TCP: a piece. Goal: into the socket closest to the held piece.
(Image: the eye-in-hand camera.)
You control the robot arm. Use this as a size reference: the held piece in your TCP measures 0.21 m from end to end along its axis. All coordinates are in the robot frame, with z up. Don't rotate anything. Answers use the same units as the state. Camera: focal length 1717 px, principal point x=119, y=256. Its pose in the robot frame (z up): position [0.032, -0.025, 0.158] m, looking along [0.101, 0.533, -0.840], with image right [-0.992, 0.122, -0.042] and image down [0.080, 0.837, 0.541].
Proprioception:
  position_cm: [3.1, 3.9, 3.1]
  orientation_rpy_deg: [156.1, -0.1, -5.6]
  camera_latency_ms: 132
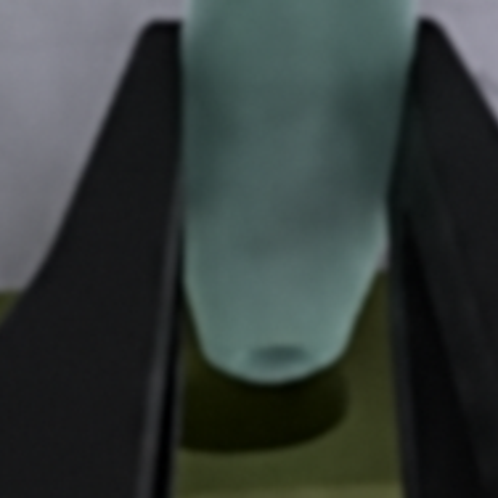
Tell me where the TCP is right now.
[3.1, 3.9, 3.1]
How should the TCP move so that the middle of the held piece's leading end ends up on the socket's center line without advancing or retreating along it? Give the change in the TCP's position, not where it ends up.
[0.3, 0.1, 0.2]
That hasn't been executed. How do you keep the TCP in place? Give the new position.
[3.1, 3.9, 3.1]
